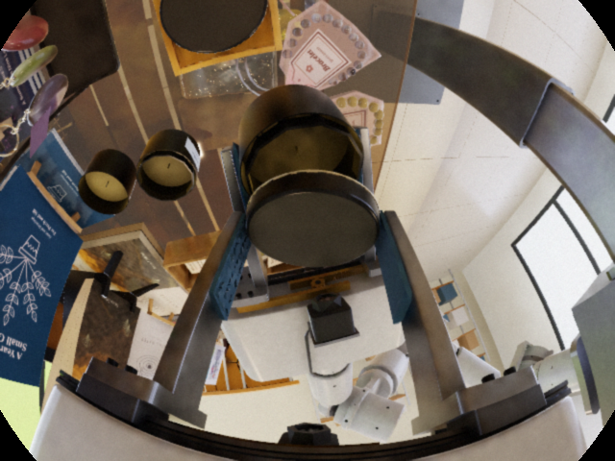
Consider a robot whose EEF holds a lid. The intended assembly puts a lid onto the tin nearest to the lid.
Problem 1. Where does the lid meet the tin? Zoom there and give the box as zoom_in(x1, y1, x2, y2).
zoom_in(190, 90, 410, 310)
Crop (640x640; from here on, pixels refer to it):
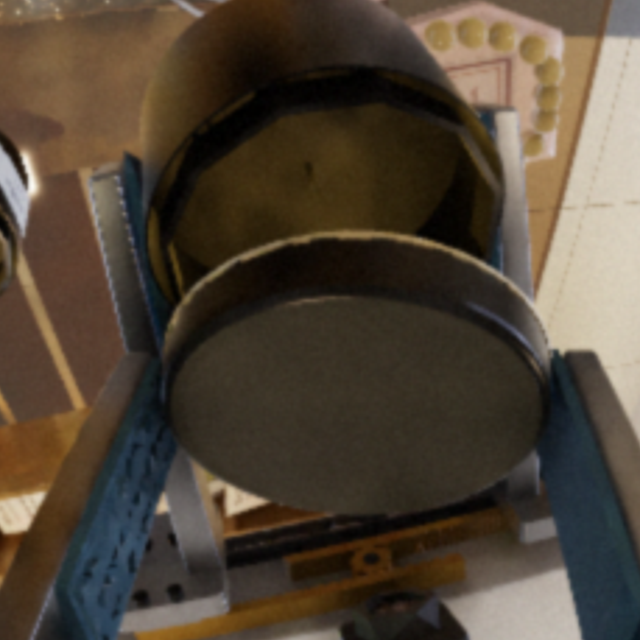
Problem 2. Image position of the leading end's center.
[357, 379]
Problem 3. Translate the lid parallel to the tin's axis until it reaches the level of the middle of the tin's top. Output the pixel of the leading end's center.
[339, 322]
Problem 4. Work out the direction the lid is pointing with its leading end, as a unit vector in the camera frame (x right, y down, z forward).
[0.03, -0.81, 0.58]
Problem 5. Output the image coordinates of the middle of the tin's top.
[337, 251]
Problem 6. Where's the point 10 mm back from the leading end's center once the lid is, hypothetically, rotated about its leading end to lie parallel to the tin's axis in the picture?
[371, 424]
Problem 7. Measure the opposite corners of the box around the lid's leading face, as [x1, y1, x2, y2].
[164, 230, 550, 476]
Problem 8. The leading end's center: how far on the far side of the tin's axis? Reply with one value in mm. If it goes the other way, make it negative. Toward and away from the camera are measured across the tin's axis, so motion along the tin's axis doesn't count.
+16.9
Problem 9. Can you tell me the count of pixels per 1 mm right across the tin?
6.0
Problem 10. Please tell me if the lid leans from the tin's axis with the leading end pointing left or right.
Right
